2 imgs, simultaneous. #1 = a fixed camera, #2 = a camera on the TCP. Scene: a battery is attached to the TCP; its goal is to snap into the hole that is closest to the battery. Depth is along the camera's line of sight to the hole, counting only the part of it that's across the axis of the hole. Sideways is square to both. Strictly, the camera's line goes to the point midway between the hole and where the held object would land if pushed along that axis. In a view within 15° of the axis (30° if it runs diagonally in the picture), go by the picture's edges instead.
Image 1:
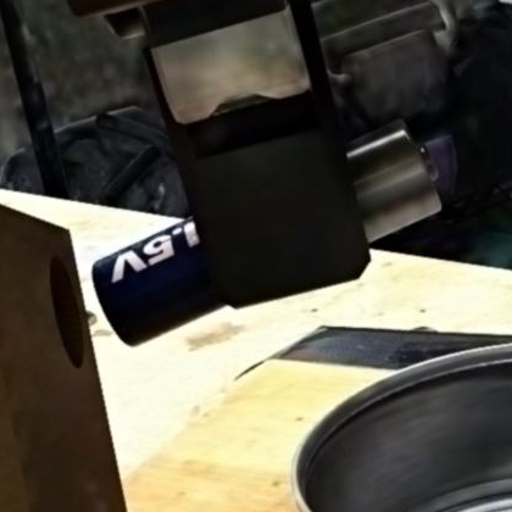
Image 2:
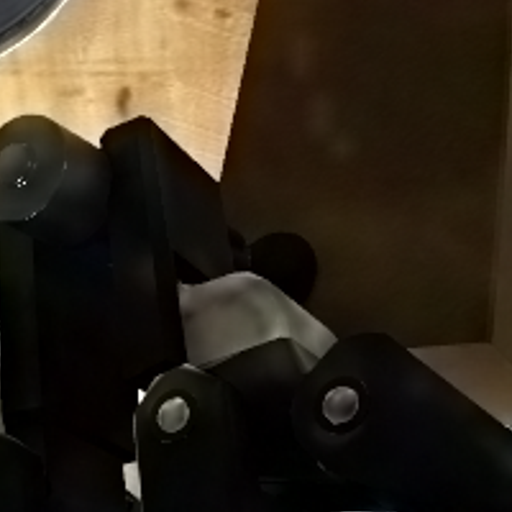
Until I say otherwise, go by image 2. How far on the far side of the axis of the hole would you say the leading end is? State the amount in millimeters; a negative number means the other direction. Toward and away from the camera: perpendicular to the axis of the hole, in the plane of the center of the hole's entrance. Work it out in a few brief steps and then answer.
Image 2: leading end at [211, 267], hole at [269, 279]
Image 1: leading end at [112, 305], hole at [67, 311]
Let g be the gap along the axis, d the offset away from image 2's camera, and s the offset downward in image 2
s ≈ 4.1 mm
In image 2 it looks 8.0 mm out along the axis: 0.66 g + 0.75 d - 0.01 s = 8.0
In image 1 it looks 6.7 mm out along the axis: 0.98 g + 0.16 d + 0.13 s = 6.7
Solving: g = 5.3 mm, d = 6.1 mm
Final answer: 6.1
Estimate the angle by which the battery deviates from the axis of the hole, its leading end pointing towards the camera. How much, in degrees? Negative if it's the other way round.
-12
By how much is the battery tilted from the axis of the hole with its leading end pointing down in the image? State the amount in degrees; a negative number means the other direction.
-6
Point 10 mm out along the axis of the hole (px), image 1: [135, 297]
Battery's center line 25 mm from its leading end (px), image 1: [266, 235]
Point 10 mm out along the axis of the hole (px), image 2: [235, 251]
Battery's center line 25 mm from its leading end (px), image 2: [124, 222]
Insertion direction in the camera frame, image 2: [0.53, 0.60, 0.61]
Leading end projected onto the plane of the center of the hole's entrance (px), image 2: [230, 282]
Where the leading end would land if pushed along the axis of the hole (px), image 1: [78, 313]
